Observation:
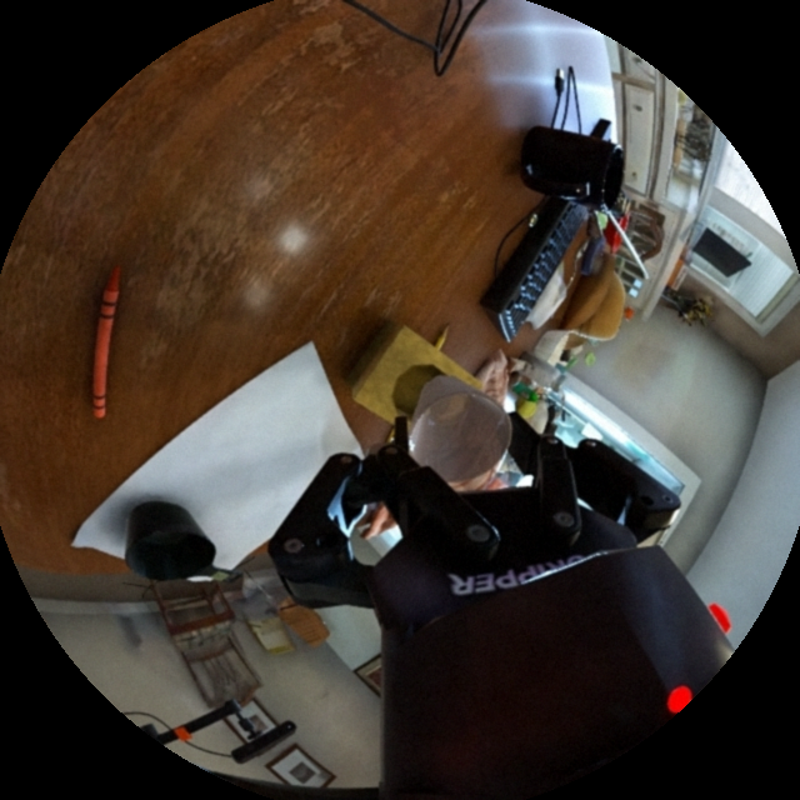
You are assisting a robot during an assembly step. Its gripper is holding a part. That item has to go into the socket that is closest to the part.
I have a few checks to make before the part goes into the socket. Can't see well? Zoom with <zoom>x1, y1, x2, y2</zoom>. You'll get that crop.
<zoom>360, 340, 510, 490</zoom>
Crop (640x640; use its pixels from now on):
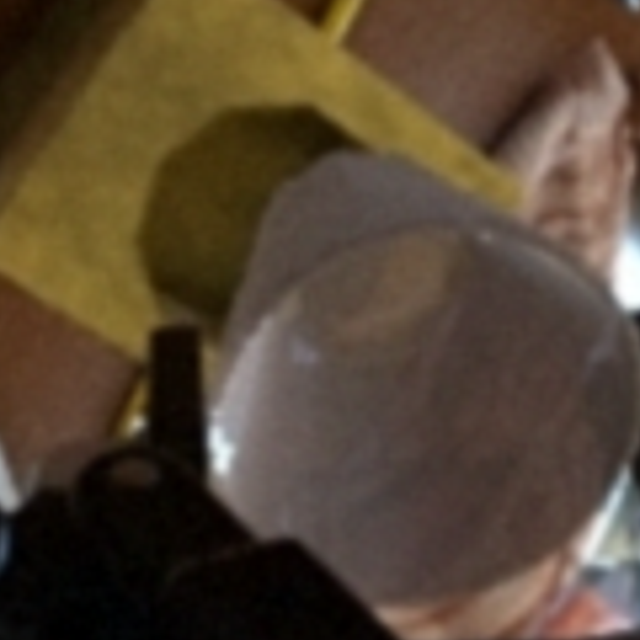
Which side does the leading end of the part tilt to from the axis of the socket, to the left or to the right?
right
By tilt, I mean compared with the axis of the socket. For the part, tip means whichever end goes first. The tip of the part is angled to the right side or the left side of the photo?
It is angled to the right side.
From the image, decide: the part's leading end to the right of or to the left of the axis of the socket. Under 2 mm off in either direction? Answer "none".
right
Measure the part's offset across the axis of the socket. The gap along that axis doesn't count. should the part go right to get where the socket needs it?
no
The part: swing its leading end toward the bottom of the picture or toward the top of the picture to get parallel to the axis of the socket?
down
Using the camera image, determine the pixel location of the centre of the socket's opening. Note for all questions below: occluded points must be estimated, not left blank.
(269, 234)
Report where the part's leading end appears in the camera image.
(359, 246)
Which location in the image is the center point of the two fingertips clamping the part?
(407, 368)
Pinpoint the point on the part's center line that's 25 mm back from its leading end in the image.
(387, 316)
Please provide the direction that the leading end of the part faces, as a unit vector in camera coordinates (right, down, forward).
[-0.03, -0.42, 0.91]
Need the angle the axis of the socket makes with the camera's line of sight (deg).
20
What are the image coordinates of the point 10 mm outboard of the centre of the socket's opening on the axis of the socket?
(282, 248)
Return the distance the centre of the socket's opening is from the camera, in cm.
21.8 cm
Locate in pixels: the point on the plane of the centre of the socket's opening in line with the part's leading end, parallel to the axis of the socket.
(332, 223)
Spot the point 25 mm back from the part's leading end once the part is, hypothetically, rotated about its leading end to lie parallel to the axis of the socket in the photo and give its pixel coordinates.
(410, 289)
